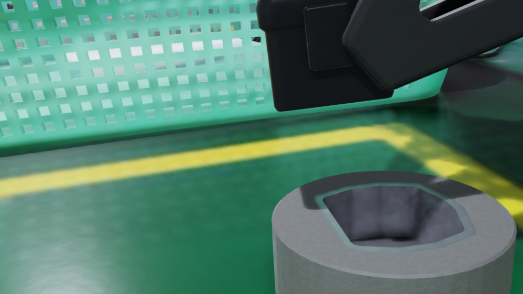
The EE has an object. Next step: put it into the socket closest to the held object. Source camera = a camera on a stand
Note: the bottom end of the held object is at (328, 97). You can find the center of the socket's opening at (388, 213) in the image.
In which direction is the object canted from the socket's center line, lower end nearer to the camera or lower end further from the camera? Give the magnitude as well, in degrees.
Nearer, 6°
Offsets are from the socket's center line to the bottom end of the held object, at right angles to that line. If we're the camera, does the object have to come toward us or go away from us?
away from us
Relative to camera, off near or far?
Near
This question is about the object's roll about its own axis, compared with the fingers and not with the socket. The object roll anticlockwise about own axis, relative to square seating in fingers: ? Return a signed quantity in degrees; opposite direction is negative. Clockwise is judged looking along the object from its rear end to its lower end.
-9
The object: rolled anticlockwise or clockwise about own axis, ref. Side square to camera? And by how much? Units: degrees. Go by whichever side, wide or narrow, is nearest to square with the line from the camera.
Anticlockwise, 6°
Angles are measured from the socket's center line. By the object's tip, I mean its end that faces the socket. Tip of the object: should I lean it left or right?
Left.
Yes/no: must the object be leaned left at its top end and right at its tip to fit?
no
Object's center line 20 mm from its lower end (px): (319, 10)
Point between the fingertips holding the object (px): (340, 69)
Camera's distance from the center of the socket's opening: 15.7 cm
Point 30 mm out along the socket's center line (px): (390, 102)
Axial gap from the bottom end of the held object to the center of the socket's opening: 33 mm
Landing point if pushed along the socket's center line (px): (330, 225)
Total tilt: 8°
